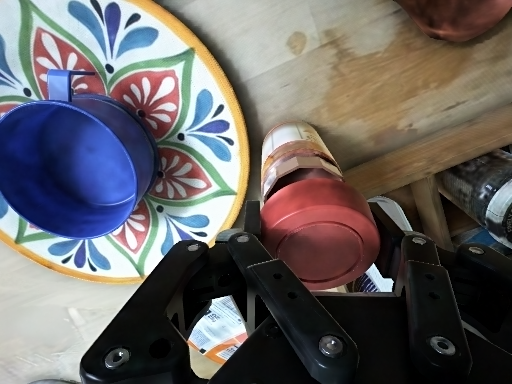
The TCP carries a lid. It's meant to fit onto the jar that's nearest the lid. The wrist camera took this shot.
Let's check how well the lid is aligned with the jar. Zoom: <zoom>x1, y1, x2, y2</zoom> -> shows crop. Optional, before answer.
<zoom>210, 120, 390, 300</zoom>
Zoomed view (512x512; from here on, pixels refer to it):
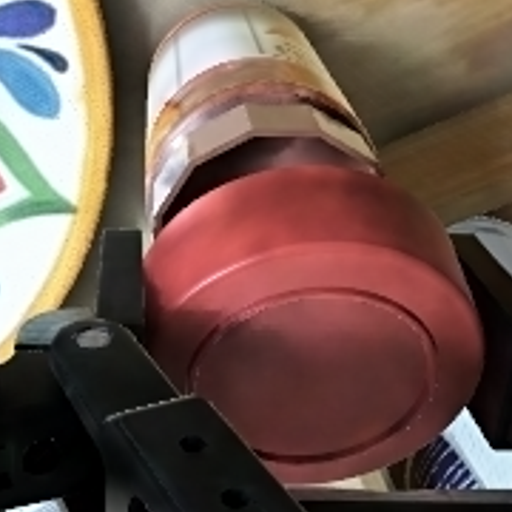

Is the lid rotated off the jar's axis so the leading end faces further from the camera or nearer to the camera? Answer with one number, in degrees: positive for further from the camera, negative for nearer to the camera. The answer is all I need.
-11.8

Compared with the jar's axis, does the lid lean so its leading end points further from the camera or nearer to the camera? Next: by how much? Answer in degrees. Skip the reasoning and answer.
11.8° nearer

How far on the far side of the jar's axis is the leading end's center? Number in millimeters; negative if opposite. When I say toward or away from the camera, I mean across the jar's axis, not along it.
+0.8

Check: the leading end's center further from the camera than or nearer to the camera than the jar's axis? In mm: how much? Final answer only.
0.8 mm further

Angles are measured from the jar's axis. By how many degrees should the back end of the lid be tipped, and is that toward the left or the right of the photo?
3.5°, toward the right.

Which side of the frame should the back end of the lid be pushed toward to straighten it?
Right

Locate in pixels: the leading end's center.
(293, 298)

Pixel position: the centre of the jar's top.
(277, 247)

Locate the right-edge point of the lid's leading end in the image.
(456, 257)

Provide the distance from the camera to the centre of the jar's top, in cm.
17.7 cm

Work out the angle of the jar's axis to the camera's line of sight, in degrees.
27.5

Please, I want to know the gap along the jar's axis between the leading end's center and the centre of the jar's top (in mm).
18.8

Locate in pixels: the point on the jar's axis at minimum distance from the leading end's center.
(292, 294)

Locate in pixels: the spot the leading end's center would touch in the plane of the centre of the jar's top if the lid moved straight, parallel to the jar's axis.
(278, 250)

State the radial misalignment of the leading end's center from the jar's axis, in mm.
0.8
